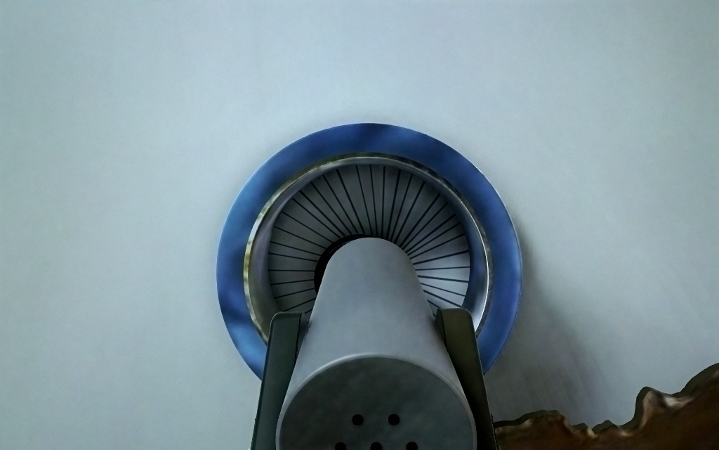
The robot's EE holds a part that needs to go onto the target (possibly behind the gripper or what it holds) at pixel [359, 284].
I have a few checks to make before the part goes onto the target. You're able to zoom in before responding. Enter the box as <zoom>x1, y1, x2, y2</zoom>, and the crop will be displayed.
<zoom>250, 130, 570, 450</zoom>
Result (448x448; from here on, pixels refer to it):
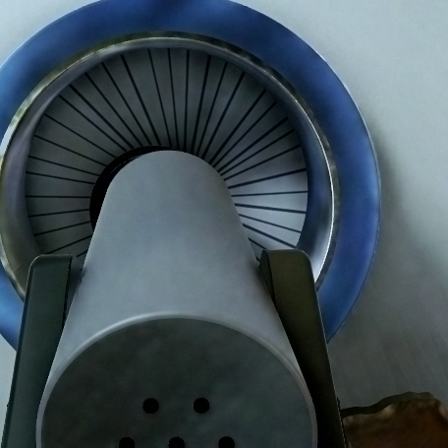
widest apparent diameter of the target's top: 121 px
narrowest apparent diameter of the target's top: 117 px
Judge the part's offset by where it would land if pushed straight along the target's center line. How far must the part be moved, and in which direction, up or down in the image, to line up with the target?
1.0 mm down
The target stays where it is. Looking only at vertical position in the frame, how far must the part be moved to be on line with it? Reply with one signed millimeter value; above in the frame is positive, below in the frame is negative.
-1.0 mm
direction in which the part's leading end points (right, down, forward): [0.01, -0.19, 0.98]
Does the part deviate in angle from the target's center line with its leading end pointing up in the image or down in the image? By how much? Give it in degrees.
8 deg up
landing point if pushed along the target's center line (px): (168, 211)
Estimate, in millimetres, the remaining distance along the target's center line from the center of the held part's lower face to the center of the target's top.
Unclear when looking along the axis: roughly 0 to 10 mm. A side view would help.
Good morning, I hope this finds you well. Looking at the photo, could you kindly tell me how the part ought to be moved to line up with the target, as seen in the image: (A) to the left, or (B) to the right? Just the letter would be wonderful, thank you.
A
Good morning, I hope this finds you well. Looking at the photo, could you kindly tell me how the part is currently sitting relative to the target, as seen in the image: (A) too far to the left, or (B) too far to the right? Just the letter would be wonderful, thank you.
B
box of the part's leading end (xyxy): [103, 150, 232, 274]
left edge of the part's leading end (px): (102, 214)
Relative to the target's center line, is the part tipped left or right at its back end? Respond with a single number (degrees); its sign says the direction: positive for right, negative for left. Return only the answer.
1
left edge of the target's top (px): (93, 215)
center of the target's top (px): (153, 215)
